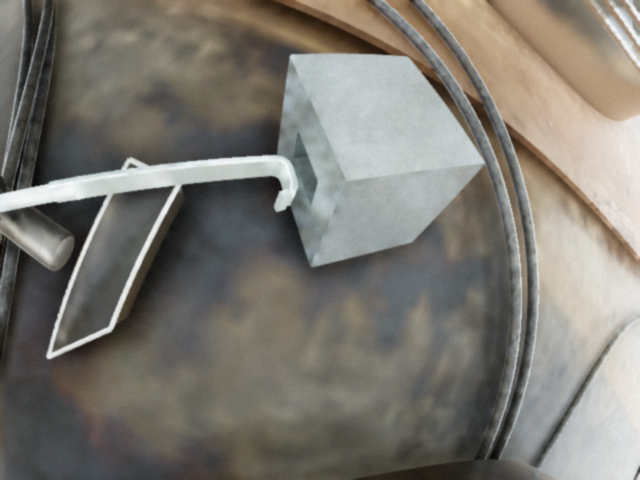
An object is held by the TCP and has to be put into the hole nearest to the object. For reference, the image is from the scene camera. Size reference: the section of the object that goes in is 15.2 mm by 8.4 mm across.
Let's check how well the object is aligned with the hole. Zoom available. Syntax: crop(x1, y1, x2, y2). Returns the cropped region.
crop(130, 20, 390, 280)
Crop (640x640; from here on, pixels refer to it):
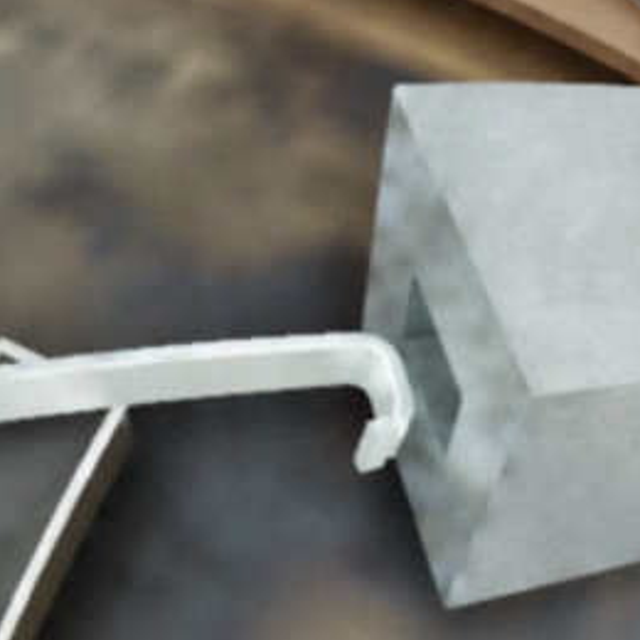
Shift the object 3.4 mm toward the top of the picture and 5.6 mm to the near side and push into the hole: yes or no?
No. Tilt the object's tail end 5° toward the bottom of the picture and 7° to the far side, pivoting on its leading end. Then make that move, and slide it straight in.
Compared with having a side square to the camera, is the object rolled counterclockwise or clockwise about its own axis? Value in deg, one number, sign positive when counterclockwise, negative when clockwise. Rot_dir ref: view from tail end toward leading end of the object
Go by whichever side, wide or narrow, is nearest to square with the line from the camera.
35
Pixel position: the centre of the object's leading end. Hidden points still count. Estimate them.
(399, 397)
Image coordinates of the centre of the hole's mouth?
(429, 364)
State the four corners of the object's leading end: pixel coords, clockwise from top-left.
(395, 337), (422, 419), (404, 458), (379, 379)
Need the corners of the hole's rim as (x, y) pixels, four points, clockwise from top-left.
(413, 270), (463, 398), (445, 459), (401, 336)
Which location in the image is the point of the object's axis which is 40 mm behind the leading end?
(61, 432)
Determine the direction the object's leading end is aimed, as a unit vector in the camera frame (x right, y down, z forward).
[0.90, -0.14, 0.41]
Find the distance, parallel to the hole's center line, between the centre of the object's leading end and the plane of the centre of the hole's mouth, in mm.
2.7 mm
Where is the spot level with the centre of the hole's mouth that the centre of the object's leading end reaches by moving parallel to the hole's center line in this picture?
(420, 394)
